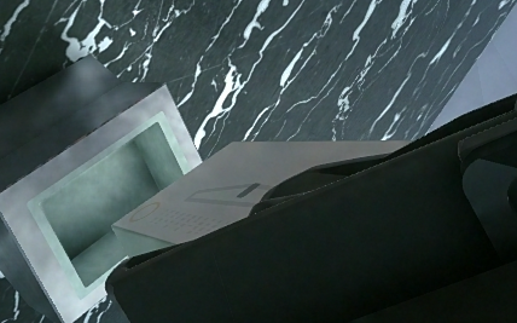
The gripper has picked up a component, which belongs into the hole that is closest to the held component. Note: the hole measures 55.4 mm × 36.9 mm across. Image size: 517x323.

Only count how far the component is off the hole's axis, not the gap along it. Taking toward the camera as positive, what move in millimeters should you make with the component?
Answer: 10.4 mm

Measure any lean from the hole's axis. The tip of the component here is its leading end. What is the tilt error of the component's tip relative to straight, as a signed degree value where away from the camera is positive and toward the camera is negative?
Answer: +10.0°

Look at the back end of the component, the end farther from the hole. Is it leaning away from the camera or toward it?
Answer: Toward it

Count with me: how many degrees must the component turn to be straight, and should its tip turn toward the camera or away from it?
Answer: 10.0 degrees, toward the camera.
